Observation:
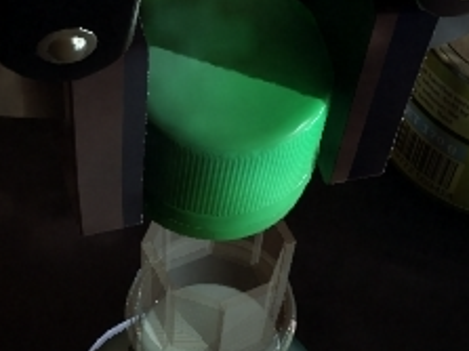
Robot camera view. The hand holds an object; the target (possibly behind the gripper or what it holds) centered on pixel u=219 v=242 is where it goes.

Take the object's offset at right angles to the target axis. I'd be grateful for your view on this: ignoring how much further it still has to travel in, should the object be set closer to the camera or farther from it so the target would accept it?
closer
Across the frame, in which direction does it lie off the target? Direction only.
left
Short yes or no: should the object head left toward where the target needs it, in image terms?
No
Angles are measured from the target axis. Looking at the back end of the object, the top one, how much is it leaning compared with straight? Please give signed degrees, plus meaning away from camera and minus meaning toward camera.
-4.8°
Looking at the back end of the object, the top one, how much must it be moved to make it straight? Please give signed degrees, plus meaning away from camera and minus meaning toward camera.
+4.8°
